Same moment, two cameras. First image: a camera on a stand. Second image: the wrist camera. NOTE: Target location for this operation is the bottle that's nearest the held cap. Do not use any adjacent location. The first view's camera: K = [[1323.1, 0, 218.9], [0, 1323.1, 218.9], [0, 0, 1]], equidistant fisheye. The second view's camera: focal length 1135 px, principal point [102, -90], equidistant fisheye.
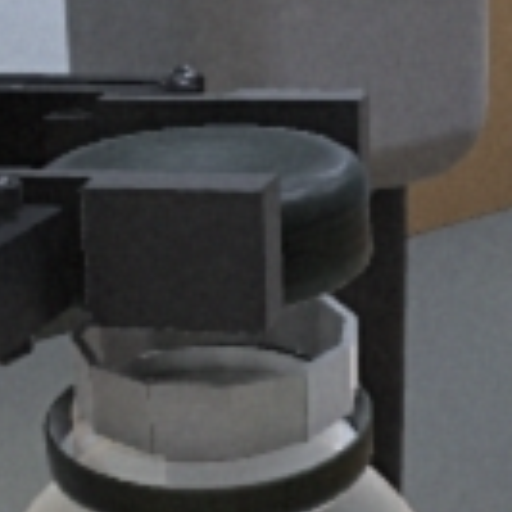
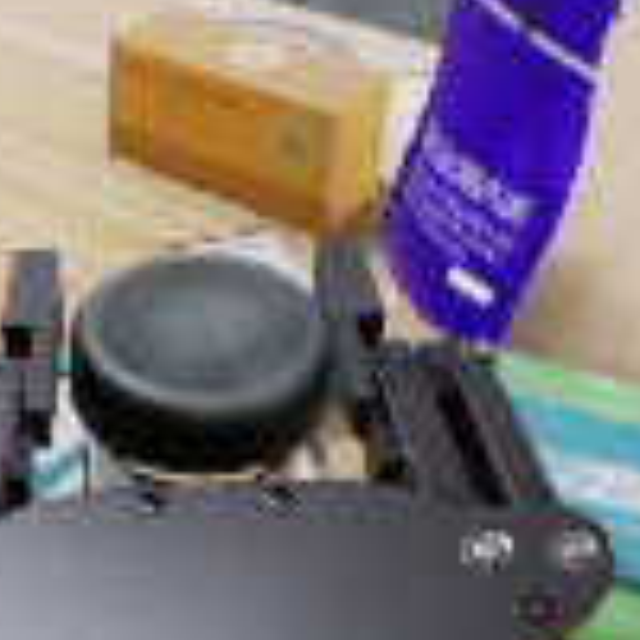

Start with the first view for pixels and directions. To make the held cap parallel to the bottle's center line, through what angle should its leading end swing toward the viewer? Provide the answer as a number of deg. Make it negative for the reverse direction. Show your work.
If it were straight, the held cap would be seen about 71° from end-on
It's seen about 71° from end-on
Its back end leans 71 - 71 = 0°
Answer: 0
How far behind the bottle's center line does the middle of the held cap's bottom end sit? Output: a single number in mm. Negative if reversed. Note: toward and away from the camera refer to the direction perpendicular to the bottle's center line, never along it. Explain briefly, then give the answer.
The first view: leading end at [201, 260], bottle at [214, 327]
The second view: leading end at [199, 382], bottle at [198, 414]
Let g be the gap along the axis, d the offset away from the first view's camera, and s the offset to the right in the first view
s ≈ -1.2 mm
In the first view it looks 8.2 mm out along the axis: 0.93 g + 0.38 d = 8.2
In the second view it looks -0.3 mm across the axis (right is positive): -0.9 d - 0.43 s = -0.3
Solving: g = 8.4 mm, d = 0.9 mm
Answer: 0.9
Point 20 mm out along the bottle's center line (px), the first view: [207, 171]
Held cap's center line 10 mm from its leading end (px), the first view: [195, 181]
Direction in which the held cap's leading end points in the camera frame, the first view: [0.06, 0.96, 0.29]
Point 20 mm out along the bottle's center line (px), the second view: [206, 321]
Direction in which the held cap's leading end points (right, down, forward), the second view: [-0.01, 0.94, 0.34]
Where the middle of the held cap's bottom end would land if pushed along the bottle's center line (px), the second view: [196, 420]
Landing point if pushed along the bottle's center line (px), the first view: [204, 324]
